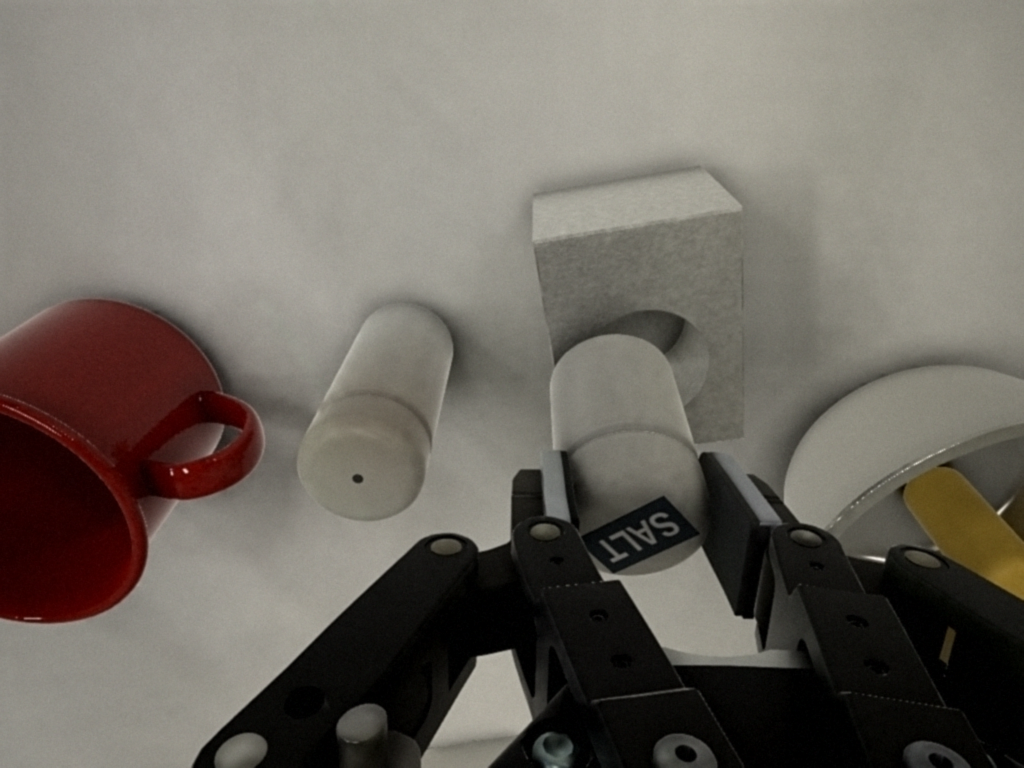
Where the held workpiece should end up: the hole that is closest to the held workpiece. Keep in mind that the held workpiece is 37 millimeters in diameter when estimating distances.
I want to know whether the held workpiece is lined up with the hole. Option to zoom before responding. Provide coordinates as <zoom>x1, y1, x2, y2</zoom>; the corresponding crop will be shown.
<zoom>440, 270, 780, 610</zoom>
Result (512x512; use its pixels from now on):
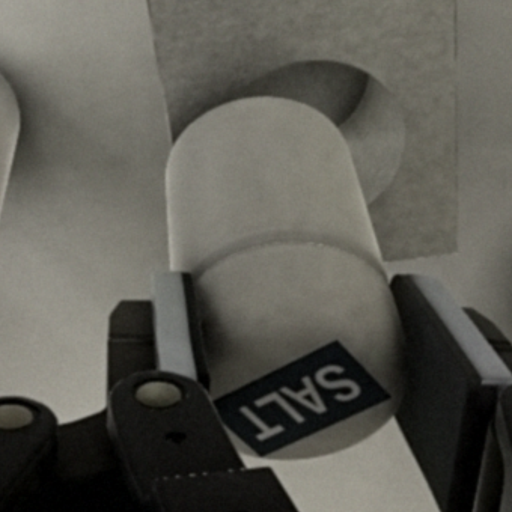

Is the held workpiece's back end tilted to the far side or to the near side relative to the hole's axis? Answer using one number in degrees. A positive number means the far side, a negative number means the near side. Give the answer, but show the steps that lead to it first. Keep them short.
Leading end at (256, 167)
50 mm back along its center line: (287, 352)
If it were straight, that would be at (287, 320)
The difference has a component of 33.1 px to the far side
At about 4.89 px/mm, that's 33.1 / 4.89 = 6.8 mm
Its back end leans asin(6.8 / 50) = 8° that way, so its leading end points to the near side
Answer: 8

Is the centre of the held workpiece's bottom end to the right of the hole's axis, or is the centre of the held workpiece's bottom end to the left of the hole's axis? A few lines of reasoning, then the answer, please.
Leading end at (256, 167), hole at (309, 146)
Gap along the axis ≈ 4.1 mm
Pushed straight in, it lands at (254, 157)
Its miss has a component of 56.1 px left
Scale that way ≈ 4.94 px/mm
Offset = 56.1 / 4.94 = 11.4 mm
Answer: Left

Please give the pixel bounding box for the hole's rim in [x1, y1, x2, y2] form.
[214, 59, 405, 226]

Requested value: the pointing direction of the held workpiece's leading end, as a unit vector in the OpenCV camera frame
[0.01, -0.61, 0.79]

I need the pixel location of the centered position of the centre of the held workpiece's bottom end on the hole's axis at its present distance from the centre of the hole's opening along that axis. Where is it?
(312, 156)

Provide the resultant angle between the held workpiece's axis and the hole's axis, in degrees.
8 degrees
